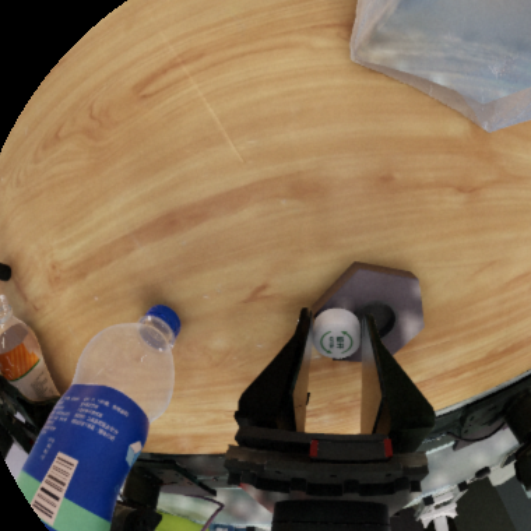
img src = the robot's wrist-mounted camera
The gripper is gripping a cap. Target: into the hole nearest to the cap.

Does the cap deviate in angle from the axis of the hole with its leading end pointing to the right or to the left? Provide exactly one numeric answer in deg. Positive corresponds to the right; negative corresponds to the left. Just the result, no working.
10
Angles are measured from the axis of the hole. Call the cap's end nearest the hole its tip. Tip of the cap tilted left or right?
Right
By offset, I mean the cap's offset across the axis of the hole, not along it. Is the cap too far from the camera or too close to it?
Too close to the camera, by 11 mm.
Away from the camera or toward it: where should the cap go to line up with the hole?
Away from it
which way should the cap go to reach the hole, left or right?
right
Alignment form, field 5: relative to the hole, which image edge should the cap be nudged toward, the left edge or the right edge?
Right edge
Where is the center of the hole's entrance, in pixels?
(374, 323)
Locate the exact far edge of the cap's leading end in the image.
(343, 343)
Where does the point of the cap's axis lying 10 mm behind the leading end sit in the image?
(336, 337)
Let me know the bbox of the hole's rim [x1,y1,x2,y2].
[352, 303, 395, 340]
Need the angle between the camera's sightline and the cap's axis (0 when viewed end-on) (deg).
38°
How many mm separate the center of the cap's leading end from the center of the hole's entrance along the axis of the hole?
4 mm
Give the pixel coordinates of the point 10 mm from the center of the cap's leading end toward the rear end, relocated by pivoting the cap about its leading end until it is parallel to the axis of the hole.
(339, 336)
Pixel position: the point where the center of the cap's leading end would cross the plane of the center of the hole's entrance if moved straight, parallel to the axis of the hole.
(335, 323)
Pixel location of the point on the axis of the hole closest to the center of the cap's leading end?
(375, 326)
